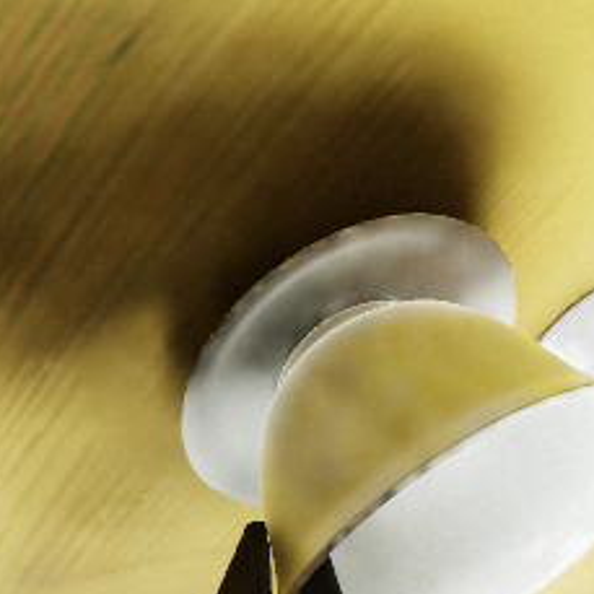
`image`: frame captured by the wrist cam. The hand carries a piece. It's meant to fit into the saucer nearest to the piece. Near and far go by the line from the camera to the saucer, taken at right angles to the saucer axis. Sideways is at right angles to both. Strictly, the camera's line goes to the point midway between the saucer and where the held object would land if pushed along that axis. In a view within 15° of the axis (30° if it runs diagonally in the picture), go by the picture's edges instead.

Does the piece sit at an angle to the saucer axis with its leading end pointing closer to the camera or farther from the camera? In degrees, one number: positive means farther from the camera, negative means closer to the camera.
-0.7
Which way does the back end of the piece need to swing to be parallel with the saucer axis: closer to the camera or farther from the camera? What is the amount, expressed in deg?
Closer, 0.7°
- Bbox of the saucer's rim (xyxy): [198, 229, 508, 496]
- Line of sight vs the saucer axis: 54.4°
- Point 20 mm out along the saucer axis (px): [405, 438]
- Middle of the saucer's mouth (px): [363, 379]
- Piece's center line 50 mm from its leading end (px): [478, 549]
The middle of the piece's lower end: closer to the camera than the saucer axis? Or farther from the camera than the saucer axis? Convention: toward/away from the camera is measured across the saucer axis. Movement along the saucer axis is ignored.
Closer
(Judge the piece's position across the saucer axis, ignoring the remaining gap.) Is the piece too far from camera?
No
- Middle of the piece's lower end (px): [352, 366]
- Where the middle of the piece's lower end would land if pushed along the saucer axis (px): [335, 343]
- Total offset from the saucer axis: 17.5 mm
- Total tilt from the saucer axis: 0.7°
